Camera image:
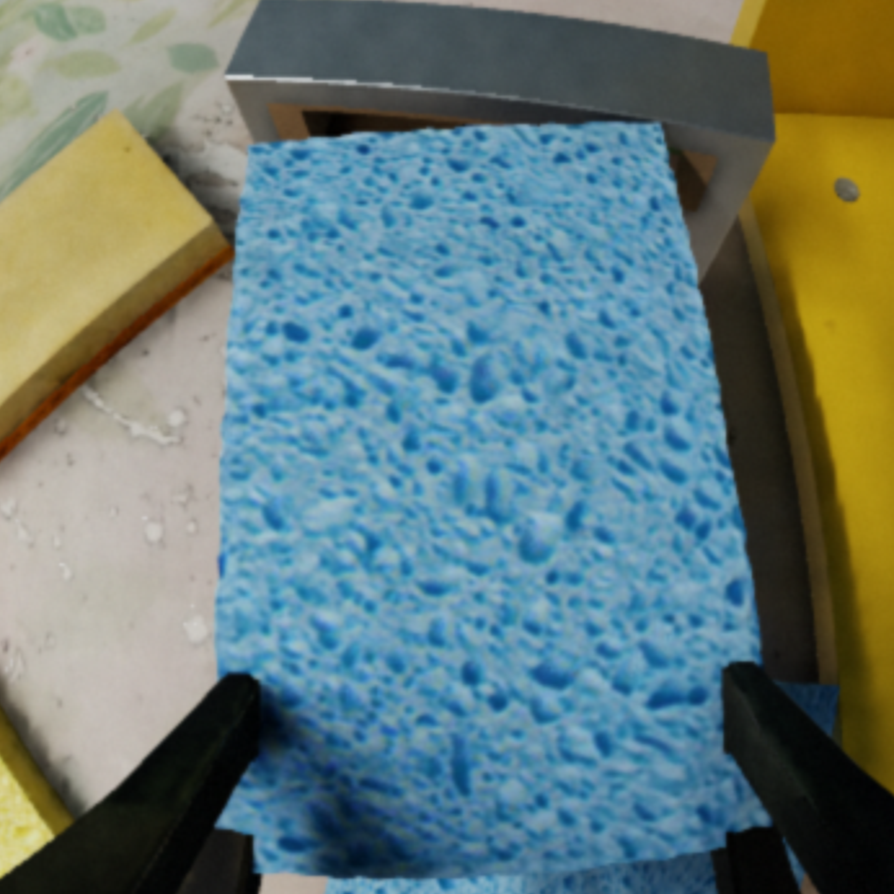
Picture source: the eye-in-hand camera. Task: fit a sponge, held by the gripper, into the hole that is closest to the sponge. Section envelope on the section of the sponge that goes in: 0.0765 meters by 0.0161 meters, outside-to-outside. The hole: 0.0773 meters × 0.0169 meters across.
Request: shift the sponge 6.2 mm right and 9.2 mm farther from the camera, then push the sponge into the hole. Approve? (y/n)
No. Tilt the sponge's rear end 13.0° left and 4.4° farther from the camera, pivoting on its leading end. Then make that move, and guide it straight in.
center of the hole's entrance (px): (487, 151)
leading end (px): (455, 152)
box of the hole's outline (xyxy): [300, 108, 682, 202]
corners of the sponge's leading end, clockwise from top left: (246, 143), (659, 117), (644, 170), (267, 194)
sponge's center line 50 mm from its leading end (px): (472, 402)
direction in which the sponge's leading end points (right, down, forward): [-0.04, -0.92, 0.39]
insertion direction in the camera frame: [0.19, -0.92, 0.33]
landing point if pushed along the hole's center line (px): (462, 118)
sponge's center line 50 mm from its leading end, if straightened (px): (399, 403)
